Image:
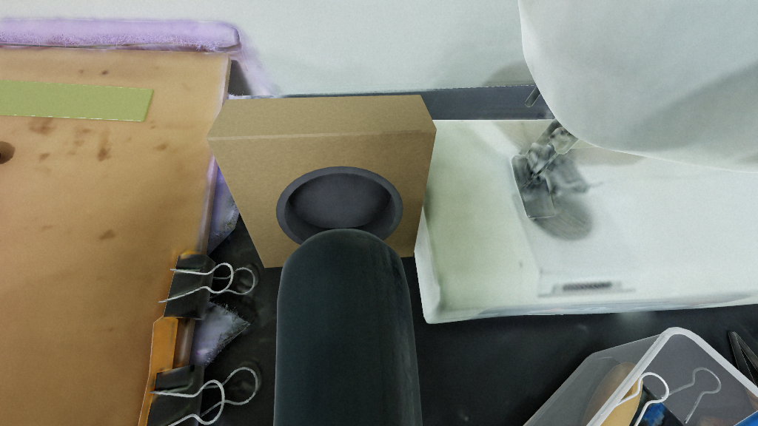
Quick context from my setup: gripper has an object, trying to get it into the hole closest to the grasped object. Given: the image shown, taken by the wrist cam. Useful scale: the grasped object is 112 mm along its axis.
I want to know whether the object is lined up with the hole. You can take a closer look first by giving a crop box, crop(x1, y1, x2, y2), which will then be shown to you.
crop(140, 46, 520, 426)
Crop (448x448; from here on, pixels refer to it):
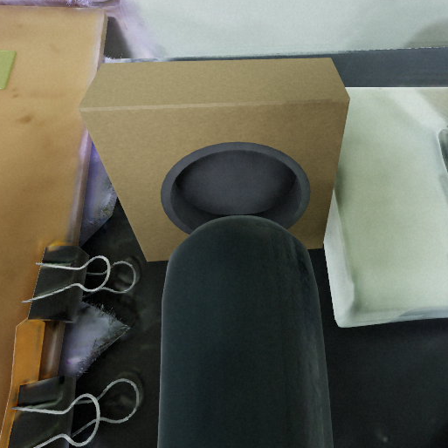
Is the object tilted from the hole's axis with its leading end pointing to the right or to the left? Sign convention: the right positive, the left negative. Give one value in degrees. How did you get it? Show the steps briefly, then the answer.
Leading end at (239, 247)
50 mm back along its center line: (242, 391)
If it were straight, that would be at (244, 391)
The difference has a component of 1.9 px to the left
At about 3.55 px/mm, that's 1.9 / 3.55 = 0.5 mm
Its tail end leans asin(0.5 / 50) = 1° that way, so its leading end points to the right
Answer: 1
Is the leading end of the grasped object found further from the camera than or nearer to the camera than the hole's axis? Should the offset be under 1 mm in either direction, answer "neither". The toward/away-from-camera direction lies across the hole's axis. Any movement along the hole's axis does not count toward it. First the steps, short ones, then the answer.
Leading end at (239, 247), hole at (237, 200)
Gap along the axis ≈ 19.0 mm
Pushed straight in, it lands at (238, 211)
Its miss has a component of 10.3 px further from the camera
Scale that way ≈ 1.63 px/mm
Offset = 10.3 / 1.63 = 6.3 mm
Answer: further
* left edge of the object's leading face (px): (184, 250)
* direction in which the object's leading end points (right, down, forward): [-0.10, -0.72, 0.69]
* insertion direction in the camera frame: [-0.11, -0.72, 0.69]
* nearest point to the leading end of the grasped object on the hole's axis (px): (238, 237)
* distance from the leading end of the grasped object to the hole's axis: 6.3 mm
